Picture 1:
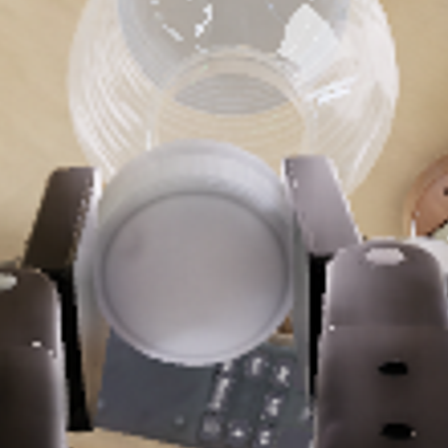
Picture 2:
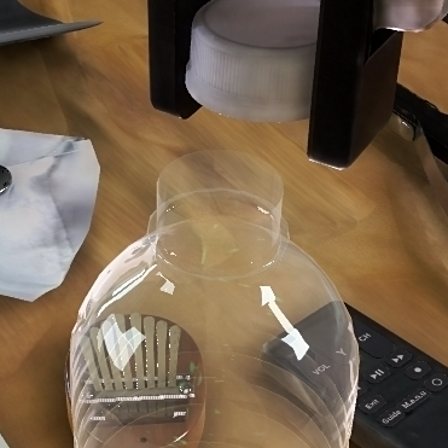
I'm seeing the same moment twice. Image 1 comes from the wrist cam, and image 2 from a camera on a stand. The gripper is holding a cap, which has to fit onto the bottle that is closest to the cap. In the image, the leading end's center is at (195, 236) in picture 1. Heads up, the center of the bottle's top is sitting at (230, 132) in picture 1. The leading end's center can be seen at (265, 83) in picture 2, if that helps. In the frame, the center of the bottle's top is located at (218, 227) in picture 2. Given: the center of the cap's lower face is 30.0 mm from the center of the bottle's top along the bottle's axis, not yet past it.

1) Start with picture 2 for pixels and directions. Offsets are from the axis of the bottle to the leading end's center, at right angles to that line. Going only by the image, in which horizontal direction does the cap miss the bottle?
Rightward
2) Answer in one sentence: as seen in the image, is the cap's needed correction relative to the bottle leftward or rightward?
Its needed correction is leftward.
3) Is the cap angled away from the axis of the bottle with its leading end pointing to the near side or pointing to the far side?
Near side
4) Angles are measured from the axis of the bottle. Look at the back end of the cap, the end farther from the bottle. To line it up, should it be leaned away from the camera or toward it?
Toward it
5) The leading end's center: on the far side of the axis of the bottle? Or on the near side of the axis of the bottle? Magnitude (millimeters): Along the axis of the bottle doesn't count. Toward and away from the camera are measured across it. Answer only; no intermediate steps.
3.2 mm to the far side
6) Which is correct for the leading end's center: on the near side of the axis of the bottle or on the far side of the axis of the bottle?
Far side
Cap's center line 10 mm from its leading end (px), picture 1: (196, 268)
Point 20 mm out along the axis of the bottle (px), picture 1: (229, 169)
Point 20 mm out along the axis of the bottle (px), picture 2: (222, 139)
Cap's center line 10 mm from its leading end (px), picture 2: (269, 30)
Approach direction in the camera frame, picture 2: [0.00, 0.71, 0.70]
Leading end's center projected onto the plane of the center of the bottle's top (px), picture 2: (255, 218)
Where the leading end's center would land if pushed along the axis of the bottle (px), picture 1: (201, 170)
